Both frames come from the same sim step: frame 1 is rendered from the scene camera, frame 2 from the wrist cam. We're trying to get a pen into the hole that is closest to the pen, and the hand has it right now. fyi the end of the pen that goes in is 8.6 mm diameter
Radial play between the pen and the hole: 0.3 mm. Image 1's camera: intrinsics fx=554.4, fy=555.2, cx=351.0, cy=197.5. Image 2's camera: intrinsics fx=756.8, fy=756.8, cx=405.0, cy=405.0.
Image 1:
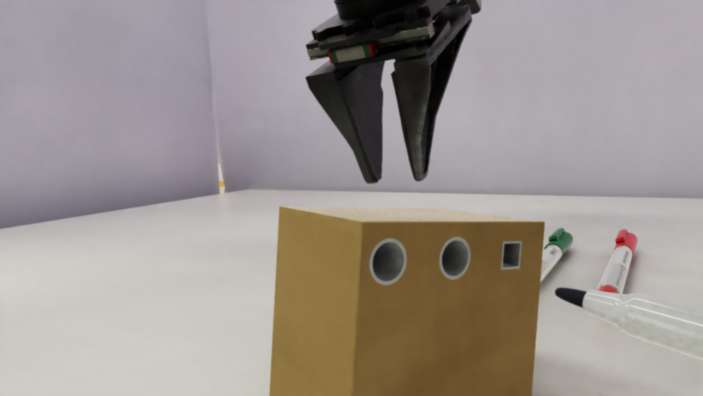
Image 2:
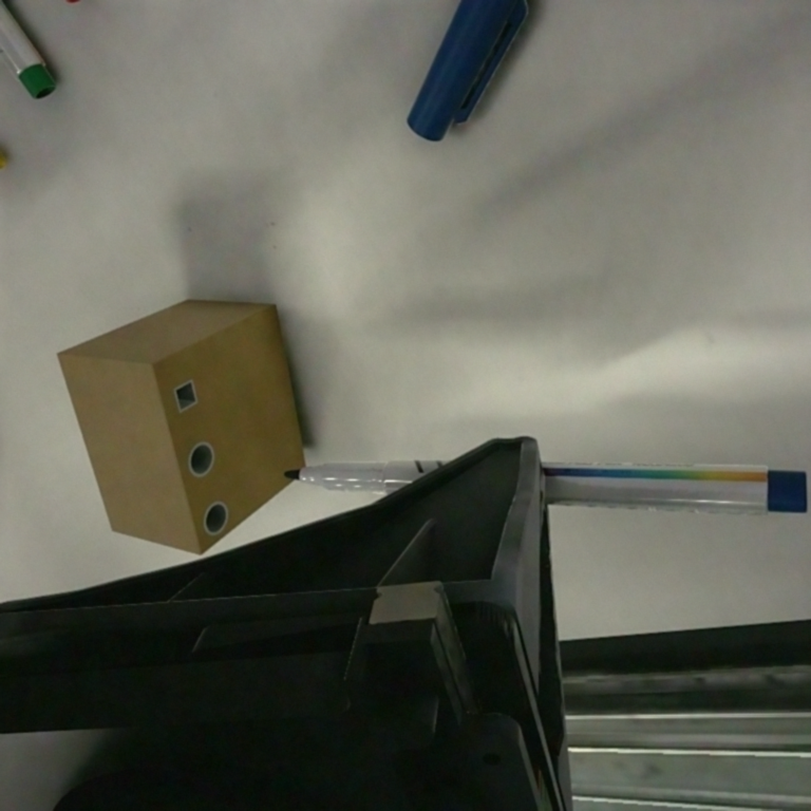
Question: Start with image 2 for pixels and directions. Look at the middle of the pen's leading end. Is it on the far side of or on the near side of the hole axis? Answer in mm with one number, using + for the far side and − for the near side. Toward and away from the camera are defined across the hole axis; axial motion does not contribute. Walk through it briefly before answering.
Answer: Image 2: leading end at [284, 474], hole at [201, 459]
Image 1: leading end at [555, 291], hole at [455, 258]
Let g be the gap along the axis, d the offset away from image 2's camera, and s the offset downward in image 2
s ≈ -0.2 mm
In image 2 it looks 24.0 mm out along the axis: 0.73 g + 0.68 d = 24.0
In image 1 it looks 21.6 mm out along the axis: 0.72 g - 0.28 d - 0.64 s = 21.6
Solving: g = 30.7 mm, d = 2.3 mm
Final answer: 2.3
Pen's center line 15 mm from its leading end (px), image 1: [628, 312]
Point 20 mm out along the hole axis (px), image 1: [518, 272]
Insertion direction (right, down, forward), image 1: [-0.56, -0.07, 0.83]
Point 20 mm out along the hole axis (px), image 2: [251, 468]
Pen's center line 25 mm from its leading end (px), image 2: [356, 476]
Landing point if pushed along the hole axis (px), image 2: [206, 459]
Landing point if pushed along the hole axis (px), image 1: [451, 265]
